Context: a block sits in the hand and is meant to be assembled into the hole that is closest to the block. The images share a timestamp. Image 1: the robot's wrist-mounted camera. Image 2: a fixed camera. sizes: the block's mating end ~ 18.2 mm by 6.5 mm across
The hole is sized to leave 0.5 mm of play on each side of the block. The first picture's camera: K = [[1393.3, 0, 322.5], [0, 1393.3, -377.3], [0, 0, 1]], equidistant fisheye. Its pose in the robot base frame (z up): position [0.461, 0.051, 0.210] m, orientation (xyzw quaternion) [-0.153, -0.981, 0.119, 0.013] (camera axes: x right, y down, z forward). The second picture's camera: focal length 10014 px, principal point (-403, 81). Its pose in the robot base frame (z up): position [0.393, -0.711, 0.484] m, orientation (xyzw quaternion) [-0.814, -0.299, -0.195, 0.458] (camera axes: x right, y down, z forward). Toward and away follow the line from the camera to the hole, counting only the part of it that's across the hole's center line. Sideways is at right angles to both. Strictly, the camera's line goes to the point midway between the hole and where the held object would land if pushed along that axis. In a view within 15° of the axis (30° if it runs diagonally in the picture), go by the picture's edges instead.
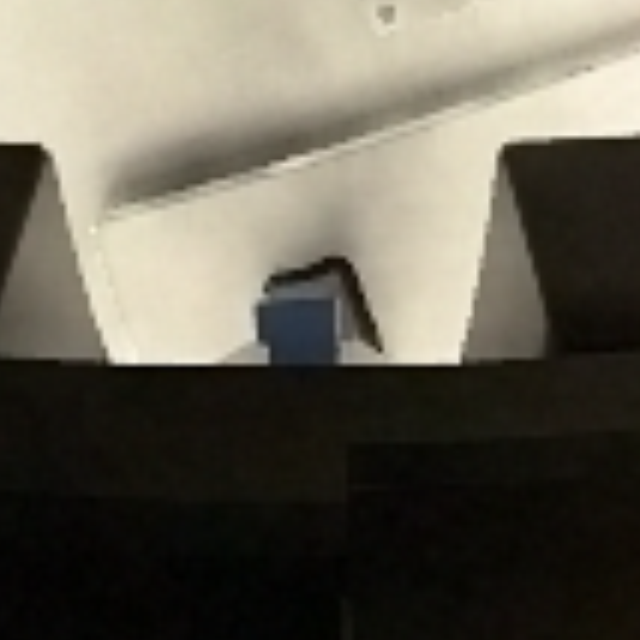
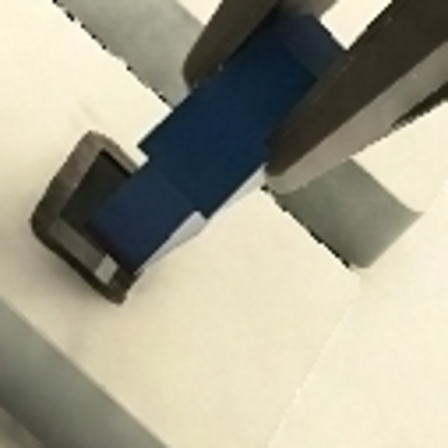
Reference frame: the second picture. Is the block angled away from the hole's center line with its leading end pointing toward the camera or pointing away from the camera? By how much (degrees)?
Toward, 4°
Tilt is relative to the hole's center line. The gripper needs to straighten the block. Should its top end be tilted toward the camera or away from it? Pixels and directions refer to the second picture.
toward
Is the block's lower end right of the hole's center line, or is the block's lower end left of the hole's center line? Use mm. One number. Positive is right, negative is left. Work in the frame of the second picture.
3.3
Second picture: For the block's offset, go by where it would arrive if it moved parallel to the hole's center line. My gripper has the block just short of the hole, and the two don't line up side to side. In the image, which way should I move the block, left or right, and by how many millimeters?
Left, 3.3 mm
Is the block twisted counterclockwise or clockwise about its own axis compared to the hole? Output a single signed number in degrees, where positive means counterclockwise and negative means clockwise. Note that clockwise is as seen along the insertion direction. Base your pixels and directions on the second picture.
-12
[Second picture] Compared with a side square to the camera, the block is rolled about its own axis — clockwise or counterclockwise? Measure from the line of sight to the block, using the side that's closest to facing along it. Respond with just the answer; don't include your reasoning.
Clockwise
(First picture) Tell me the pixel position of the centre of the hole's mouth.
(332, 347)
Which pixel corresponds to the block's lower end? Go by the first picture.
(305, 350)
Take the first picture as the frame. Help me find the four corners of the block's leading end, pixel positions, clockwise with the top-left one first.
(270, 286), (323, 281), (338, 412), (287, 417)
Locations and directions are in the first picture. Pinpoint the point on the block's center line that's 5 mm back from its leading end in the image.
(305, 364)
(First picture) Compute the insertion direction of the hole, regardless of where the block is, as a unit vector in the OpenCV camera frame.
[0.01, 0.24, 0.97]
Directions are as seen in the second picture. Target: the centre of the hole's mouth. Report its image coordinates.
(104, 216)
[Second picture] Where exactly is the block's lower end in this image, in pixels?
(141, 229)
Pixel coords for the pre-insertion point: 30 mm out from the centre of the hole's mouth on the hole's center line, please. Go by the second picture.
(307, 11)
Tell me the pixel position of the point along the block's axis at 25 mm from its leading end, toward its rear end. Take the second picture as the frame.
(314, 51)
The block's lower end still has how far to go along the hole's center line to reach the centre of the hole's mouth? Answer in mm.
2.2 mm
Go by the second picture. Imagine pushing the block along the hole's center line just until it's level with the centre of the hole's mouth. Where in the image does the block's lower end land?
(126, 244)
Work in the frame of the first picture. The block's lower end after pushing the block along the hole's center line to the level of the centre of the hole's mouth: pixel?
(305, 345)
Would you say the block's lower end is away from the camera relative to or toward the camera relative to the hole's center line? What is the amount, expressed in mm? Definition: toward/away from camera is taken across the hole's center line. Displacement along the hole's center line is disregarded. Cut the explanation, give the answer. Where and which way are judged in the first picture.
Toward, 0.1 mm
